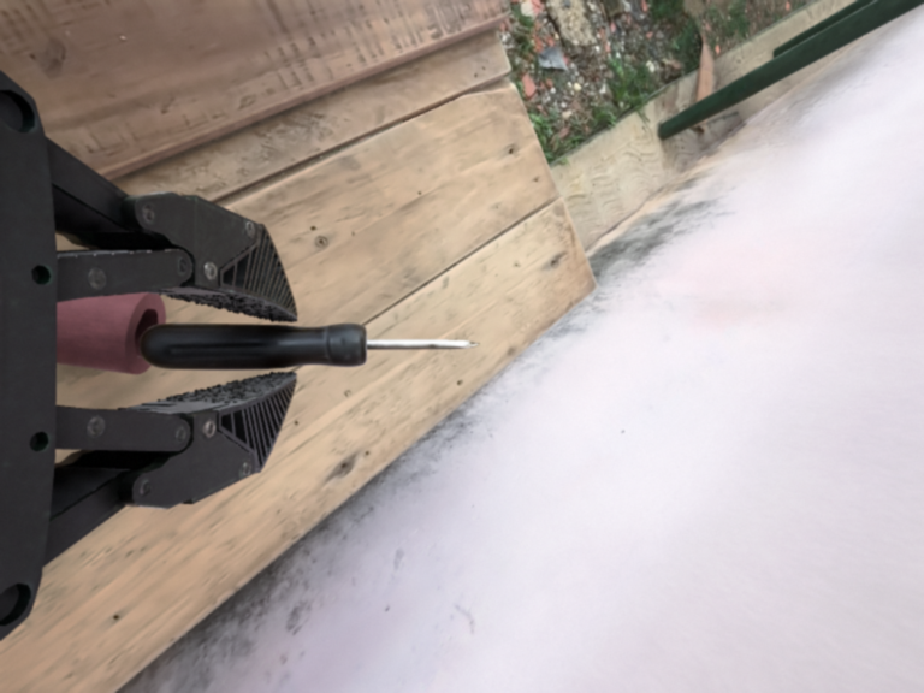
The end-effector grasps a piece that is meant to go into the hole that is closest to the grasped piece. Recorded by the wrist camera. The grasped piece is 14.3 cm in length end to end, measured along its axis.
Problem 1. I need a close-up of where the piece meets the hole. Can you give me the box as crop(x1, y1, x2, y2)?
crop(10, 220, 350, 560)
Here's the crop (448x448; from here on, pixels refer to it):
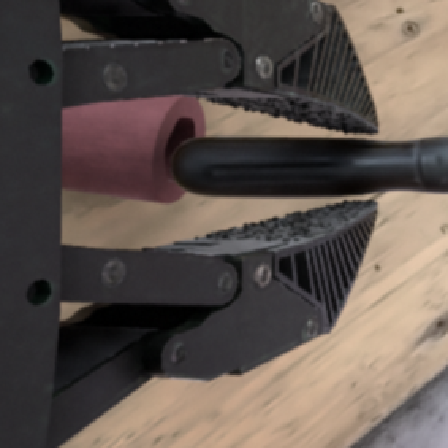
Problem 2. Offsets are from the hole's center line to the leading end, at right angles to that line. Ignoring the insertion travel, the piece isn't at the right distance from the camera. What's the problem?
It's too close to the camera.
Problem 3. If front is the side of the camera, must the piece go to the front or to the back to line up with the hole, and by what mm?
To the back, 9.5 mm.
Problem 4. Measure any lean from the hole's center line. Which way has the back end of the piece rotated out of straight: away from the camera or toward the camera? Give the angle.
Toward the camera, 3°
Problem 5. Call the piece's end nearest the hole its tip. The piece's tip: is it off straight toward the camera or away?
Away, by 3°.
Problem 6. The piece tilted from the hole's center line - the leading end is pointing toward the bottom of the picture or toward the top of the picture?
down
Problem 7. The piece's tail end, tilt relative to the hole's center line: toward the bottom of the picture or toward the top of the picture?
up
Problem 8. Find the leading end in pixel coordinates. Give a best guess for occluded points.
(173, 165)
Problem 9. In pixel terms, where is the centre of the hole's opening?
(180, 149)
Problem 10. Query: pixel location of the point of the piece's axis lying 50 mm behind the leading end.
(344, 166)
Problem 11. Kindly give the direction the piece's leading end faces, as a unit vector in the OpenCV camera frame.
[-0.98, 0.00, -0.18]
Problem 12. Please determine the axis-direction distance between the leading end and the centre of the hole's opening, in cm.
0.28 cm
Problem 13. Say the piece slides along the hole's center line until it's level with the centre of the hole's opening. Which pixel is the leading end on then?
(163, 164)
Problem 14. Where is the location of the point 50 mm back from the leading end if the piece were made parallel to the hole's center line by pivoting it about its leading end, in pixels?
(342, 191)
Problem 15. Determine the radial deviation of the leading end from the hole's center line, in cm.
1.09 cm
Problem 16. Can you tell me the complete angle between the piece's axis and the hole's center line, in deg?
10°
